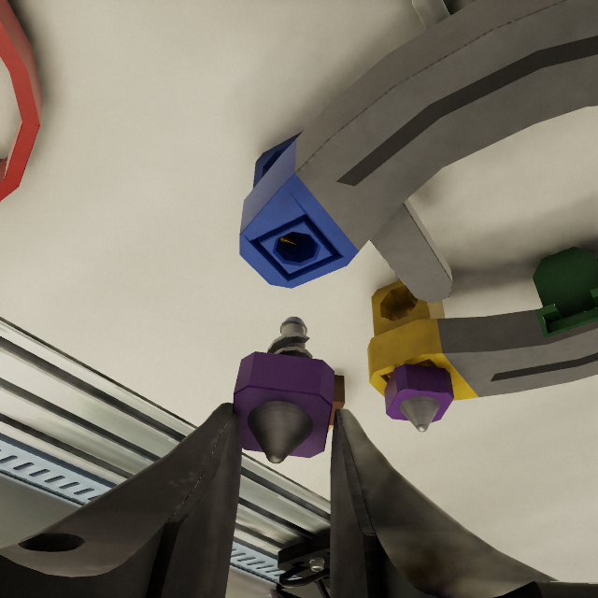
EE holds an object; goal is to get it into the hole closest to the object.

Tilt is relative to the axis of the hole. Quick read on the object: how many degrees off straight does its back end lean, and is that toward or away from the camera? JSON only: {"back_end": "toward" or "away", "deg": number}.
{"back_end": "toward", "deg": 10.8}
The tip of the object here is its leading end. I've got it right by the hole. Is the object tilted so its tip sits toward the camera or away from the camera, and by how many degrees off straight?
Tip away from the camera, 10.8°
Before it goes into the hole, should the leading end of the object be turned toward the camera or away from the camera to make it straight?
toward
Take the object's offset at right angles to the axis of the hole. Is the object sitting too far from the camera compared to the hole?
No
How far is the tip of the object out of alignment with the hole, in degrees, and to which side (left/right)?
4.0 degrees, right
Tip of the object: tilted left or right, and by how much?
Right by 4.0°
